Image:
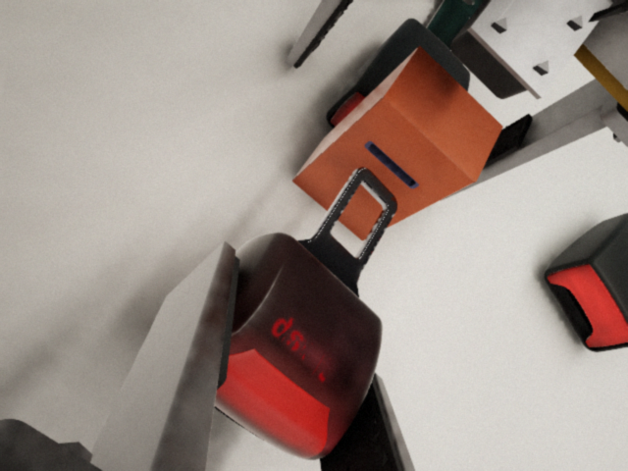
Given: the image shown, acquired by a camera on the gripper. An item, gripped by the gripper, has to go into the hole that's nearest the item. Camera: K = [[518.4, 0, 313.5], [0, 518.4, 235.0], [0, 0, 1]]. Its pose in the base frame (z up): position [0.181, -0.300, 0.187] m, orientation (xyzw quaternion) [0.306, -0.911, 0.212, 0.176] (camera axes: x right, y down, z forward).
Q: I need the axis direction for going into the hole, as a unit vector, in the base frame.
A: [0.00, -1.00, 0.00]
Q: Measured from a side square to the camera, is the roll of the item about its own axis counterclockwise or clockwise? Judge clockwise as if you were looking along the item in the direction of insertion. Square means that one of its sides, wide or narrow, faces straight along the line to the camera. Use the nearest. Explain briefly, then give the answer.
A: Across its leading end, its midline runs from [362, 164] to [397, 201]
Square to the camera, that would run from [356, 169] to [403, 197]
So it's rolled about 26° clockwise
Final answer: Clockwise
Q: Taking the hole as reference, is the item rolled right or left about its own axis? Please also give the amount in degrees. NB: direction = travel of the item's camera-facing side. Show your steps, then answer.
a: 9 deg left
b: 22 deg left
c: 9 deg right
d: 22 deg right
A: Across its leading end, its midline runs from [362, 164] to [397, 201]
Matched to the hole, that would run from [359, 166] to [399, 200]
So it's rolled about 9° right
Final answer: c
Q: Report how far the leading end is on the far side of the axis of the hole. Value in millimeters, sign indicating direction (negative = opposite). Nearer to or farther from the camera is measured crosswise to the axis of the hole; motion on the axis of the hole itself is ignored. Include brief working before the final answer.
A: Leading end at [380, 183], hole at [391, 165]
Gap along the axis ≈ 12.5 mm
Pushed straight in, it lands at [395, 159]
Its miss has a component of 7.2 px to the near side
Scale that way ≈ 1.9 px/mm
Offset = 7.2 / 1.9 = 3.8 mm
Final answer: -3.8
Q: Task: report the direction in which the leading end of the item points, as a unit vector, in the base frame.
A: [0.02, -1.00, 0.05]
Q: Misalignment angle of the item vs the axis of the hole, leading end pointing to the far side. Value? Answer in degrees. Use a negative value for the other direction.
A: -3
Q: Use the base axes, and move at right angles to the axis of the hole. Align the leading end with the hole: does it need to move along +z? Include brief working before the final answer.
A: Move right ≈ 0.1 mm, along [-0.96, 0.00, 0.28]
Move to the far side ≈ 3.8 mm, along [-0.28, 0.00, -0.96]
z: 0.1 × 0.28 + 3.8 × -0.96 = -3.6 mm
Final answer: No
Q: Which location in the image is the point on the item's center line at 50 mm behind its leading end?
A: [306, 303]
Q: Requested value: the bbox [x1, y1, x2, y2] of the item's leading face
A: [359, 163, 400, 202]
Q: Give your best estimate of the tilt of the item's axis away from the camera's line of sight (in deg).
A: 55 deg
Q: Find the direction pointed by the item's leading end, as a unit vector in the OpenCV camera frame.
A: [0.49, -0.75, 0.45]
